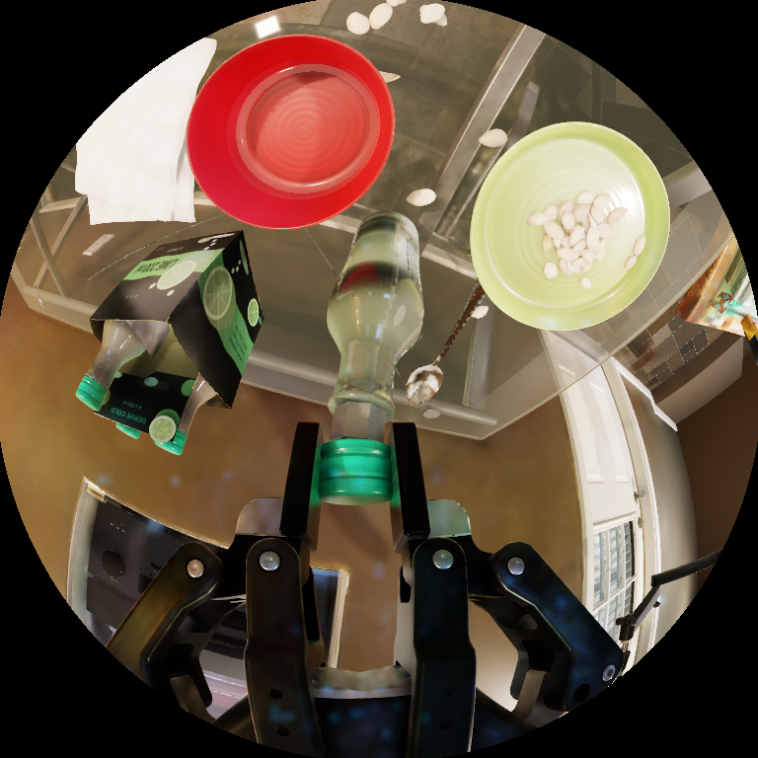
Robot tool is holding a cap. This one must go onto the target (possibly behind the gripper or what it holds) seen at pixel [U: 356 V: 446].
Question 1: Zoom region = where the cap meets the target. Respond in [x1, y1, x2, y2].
[300, 420, 440, 560]
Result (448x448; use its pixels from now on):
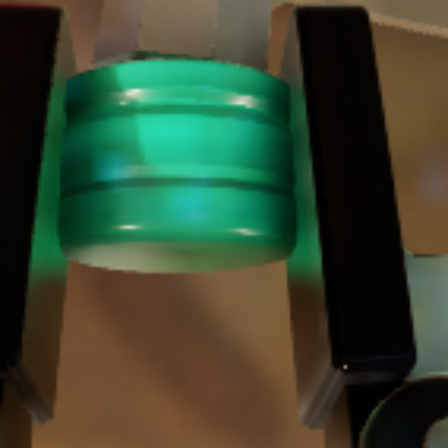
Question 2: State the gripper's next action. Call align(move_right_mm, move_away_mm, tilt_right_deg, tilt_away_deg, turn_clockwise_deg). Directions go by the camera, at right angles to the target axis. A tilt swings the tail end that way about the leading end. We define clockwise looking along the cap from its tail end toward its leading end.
align(0.3, 5.3, -7, 1, 0)
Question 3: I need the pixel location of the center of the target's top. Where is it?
[180, 84]
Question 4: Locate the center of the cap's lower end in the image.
[175, 101]
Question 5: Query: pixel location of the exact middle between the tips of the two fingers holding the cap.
[178, 68]
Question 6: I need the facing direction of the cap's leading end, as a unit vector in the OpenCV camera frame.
[-0.04, -0.82, 0.57]
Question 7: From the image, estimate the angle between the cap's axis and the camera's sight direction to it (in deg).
71.1°
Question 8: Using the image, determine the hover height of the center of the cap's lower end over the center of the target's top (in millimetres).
3.7 mm
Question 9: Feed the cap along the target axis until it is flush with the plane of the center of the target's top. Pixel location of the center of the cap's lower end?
[180, 68]
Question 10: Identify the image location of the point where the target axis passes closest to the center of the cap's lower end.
[176, 116]
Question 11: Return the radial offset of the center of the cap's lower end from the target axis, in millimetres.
5.3 mm
